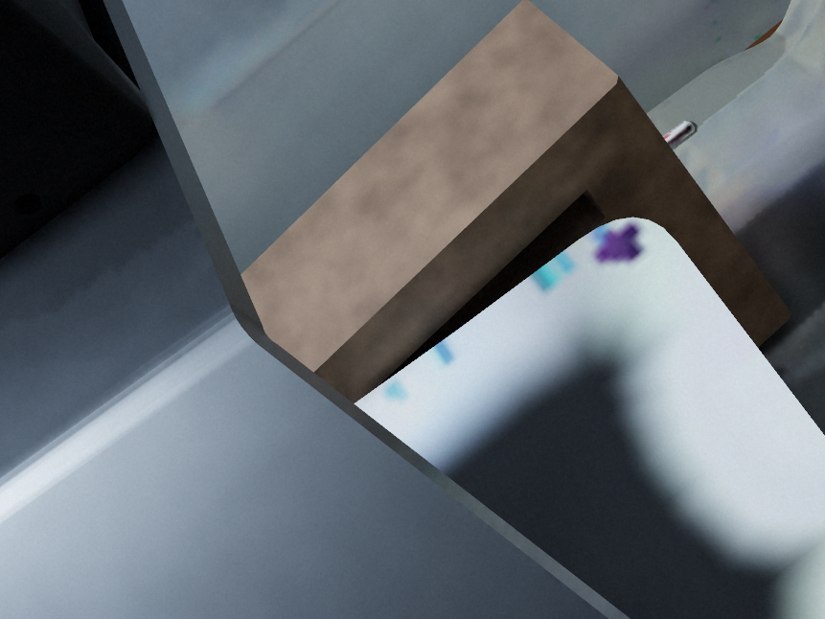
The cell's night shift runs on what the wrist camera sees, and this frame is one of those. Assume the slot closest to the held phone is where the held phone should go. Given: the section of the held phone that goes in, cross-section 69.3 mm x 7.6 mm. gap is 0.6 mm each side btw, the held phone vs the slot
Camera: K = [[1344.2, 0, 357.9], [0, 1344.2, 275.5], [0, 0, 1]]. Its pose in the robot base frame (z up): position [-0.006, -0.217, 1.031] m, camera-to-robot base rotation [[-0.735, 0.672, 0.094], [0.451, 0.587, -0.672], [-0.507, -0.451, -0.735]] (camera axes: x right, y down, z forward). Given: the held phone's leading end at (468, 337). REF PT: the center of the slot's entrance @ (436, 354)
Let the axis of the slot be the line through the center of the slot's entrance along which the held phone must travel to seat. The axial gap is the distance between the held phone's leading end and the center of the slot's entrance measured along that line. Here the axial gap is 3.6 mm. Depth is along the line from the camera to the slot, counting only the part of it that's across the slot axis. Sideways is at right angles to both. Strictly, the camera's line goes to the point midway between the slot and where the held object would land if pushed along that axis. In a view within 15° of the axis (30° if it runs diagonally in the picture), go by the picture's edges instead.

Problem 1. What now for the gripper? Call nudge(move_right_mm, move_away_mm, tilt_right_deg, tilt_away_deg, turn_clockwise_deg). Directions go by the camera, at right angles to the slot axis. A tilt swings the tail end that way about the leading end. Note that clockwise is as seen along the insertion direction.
nudge(-5.8, 3.0, 9, 2, -1)
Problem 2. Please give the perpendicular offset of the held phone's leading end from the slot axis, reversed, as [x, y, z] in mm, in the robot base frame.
[6.0, 0.0, -2.4]
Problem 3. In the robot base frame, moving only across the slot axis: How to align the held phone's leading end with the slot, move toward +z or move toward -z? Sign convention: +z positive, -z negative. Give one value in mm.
-2.4
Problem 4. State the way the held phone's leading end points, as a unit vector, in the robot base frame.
[-0.15, -0.99, -0.05]
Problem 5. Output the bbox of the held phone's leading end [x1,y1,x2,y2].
[309, 212, 633, 452]
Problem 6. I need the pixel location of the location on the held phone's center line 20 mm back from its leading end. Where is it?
(519, 431)
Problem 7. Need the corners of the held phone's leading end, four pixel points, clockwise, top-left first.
(309, 434), (613, 212), (633, 237), (335, 452)
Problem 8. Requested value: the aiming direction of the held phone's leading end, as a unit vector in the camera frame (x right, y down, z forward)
[-0.31, -0.66, 0.68]
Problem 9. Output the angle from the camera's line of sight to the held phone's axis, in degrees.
51
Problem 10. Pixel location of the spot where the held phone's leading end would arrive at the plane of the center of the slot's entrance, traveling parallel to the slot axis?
(457, 323)
